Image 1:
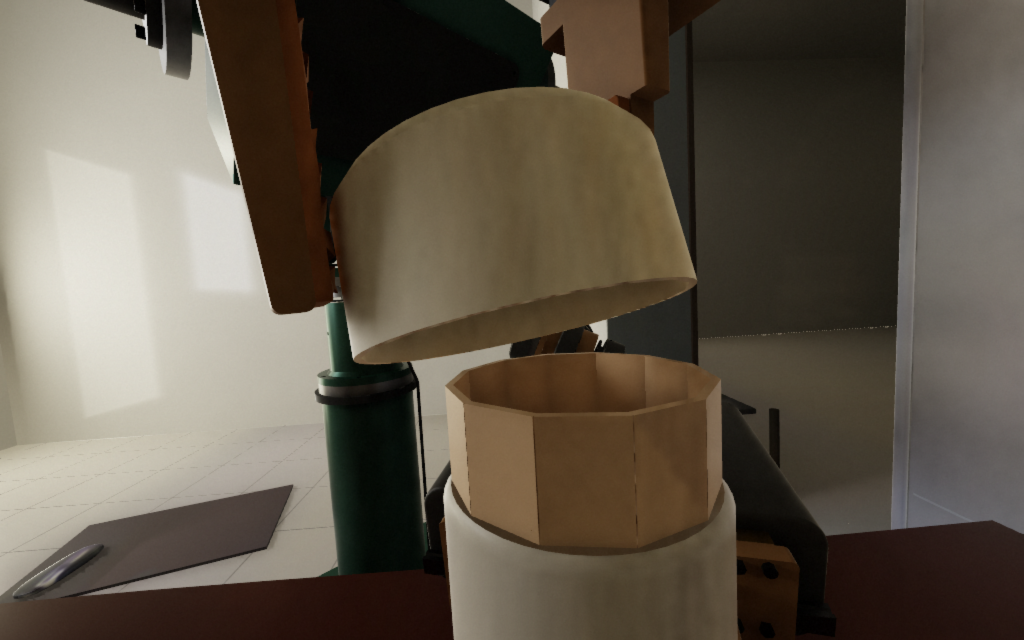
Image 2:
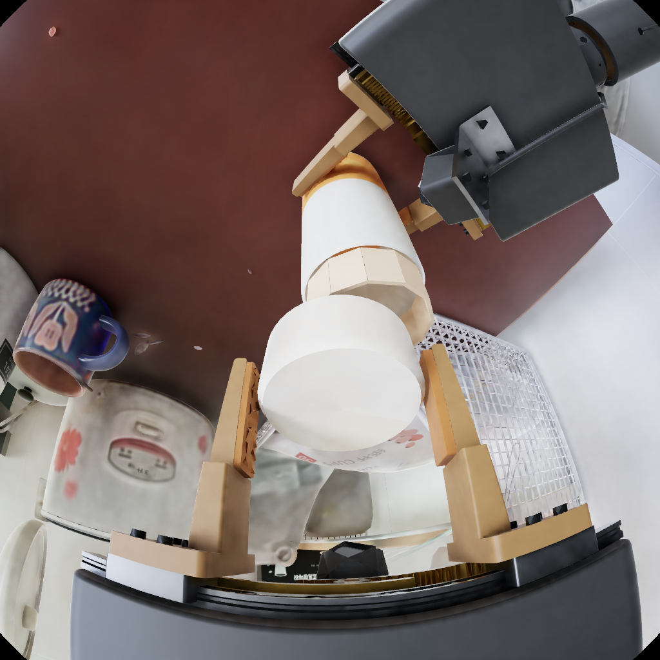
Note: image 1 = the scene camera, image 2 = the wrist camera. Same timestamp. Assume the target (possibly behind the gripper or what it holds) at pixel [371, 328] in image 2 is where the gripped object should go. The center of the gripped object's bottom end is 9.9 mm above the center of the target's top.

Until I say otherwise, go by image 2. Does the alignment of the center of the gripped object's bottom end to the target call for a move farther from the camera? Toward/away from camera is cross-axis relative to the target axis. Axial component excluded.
no
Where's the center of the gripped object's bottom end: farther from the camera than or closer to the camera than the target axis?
farther
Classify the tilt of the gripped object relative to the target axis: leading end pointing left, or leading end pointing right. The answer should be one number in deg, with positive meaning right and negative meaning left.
0
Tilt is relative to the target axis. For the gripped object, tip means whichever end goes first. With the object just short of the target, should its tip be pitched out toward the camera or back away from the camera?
Out toward the camera
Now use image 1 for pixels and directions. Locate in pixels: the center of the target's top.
x=574, y=374
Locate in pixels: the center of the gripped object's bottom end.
x=525, y=329
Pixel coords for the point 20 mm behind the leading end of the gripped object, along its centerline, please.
x=498, y=213
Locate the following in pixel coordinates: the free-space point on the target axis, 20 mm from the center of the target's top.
x=570, y=266
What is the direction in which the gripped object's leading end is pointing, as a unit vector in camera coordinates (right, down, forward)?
[0.22, 0.97, -0.13]
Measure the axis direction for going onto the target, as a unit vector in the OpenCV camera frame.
[0.06, 1.00, 0.08]
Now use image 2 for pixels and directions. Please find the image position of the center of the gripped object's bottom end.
x=339, y=358
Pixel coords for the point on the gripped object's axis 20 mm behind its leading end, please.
x=342, y=401
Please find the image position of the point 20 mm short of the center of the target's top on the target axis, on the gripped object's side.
x=380, y=375
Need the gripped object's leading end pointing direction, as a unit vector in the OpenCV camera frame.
[-0.01, -0.59, 0.81]
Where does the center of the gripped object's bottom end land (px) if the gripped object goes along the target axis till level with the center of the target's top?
x=337, y=336
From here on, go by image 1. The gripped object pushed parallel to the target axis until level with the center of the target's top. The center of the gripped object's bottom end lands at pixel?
x=528, y=390
